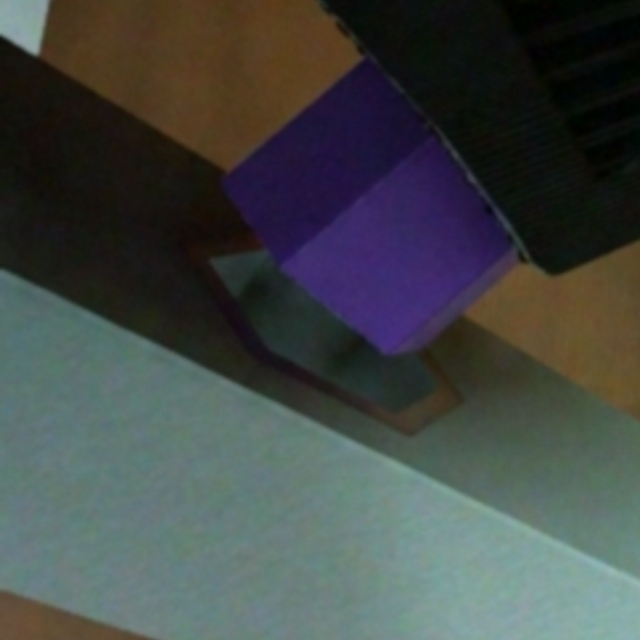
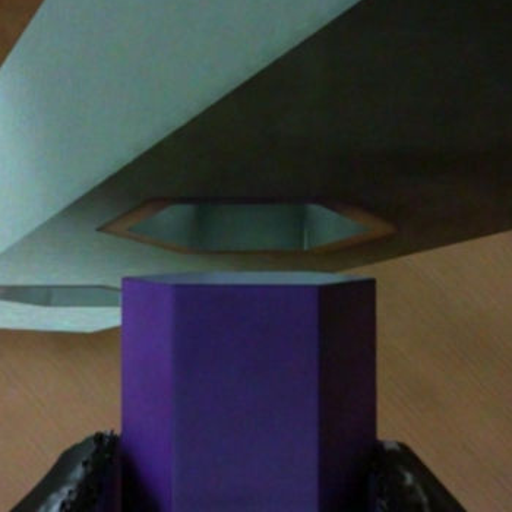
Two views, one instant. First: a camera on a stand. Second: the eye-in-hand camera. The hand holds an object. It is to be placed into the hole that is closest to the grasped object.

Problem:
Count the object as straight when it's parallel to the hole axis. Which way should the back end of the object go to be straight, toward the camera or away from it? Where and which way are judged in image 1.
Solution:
Toward the camera, by 9°.
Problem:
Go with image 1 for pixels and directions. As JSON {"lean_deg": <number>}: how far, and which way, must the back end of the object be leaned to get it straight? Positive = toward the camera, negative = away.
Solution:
{"lean_deg": 9}
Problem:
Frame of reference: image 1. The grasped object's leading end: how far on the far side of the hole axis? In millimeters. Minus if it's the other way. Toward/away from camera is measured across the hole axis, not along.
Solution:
-4
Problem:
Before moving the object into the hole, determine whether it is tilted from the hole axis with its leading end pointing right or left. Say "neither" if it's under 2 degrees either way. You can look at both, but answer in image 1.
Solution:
Left
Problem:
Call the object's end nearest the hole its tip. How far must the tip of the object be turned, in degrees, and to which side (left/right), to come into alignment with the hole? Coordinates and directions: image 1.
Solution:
8 degrees, right
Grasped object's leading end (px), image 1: (325, 271)
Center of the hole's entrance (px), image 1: (332, 327)
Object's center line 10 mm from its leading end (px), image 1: (393, 213)
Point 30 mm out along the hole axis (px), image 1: (494, 138)
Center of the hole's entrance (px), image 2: (248, 230)
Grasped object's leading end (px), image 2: (248, 276)
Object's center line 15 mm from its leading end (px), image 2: (248, 411)
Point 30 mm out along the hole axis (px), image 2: (247, 488)
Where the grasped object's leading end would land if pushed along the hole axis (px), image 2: (248, 218)
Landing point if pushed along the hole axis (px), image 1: (288, 315)
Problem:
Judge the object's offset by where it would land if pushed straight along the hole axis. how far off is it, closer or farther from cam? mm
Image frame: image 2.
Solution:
closer, 6 mm
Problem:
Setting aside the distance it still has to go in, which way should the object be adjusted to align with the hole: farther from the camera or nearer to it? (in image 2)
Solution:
Farther
